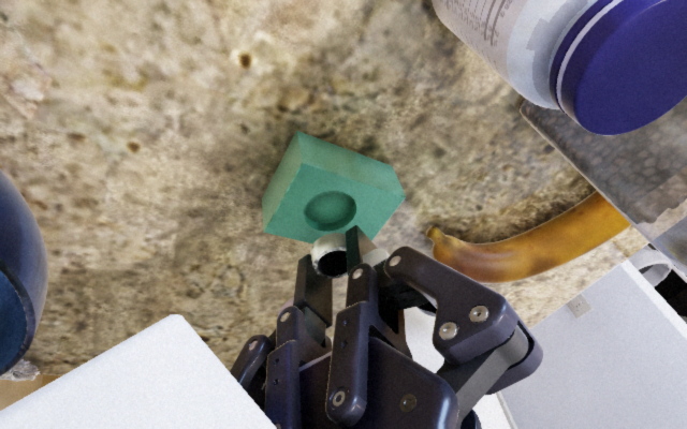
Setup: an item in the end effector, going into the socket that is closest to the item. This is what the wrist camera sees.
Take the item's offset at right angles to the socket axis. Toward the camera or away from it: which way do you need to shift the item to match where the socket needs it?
Toward
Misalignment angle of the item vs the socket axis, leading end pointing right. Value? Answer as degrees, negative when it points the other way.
0
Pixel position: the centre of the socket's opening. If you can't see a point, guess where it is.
[330, 211]
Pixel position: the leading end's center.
[333, 248]
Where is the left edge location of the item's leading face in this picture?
[311, 253]
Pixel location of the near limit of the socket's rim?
[325, 191]
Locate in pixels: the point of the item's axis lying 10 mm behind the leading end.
[336, 262]
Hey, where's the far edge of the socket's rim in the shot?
[334, 230]
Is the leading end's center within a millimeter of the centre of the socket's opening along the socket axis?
no
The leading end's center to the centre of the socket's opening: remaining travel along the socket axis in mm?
20 mm
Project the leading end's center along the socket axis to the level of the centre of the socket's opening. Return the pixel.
[327, 222]
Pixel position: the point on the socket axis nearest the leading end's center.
[336, 237]
